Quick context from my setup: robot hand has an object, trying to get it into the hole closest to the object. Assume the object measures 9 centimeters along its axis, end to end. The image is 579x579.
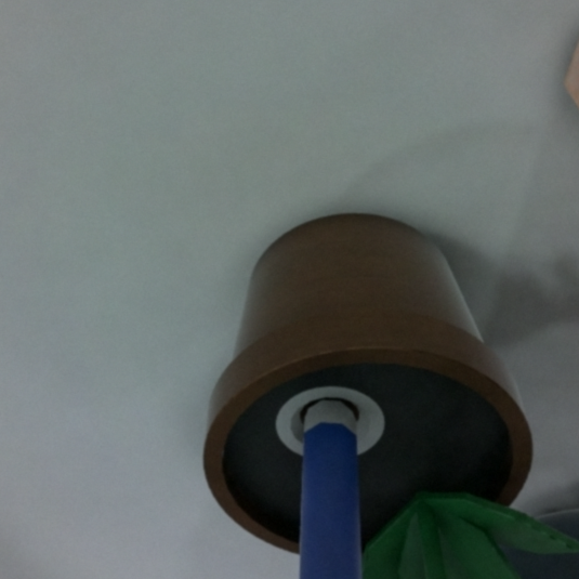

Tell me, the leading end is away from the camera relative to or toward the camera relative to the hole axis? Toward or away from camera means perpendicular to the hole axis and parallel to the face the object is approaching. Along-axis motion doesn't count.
toward
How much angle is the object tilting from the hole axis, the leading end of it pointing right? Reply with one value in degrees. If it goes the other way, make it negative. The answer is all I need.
2
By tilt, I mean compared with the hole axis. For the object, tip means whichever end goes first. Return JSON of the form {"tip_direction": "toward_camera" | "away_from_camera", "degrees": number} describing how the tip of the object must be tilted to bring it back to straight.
{"tip_direction": "toward_camera", "degrees": 3}
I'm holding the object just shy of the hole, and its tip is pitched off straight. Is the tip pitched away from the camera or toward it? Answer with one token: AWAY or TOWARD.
AWAY
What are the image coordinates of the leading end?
(329, 415)
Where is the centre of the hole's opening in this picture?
(330, 424)
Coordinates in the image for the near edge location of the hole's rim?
(328, 399)
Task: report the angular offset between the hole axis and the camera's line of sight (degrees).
49°
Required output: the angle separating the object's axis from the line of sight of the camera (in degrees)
45°
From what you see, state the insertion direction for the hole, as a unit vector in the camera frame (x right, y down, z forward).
[0.03, -0.57, 0.82]
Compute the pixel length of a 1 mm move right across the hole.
4.9
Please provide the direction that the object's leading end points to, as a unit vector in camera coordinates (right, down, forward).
[0.07, -0.53, 0.85]
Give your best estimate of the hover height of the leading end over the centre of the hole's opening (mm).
1 mm
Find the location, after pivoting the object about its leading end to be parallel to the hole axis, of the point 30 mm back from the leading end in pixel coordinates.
(337, 548)
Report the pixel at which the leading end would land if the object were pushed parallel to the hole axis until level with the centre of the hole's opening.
(329, 410)
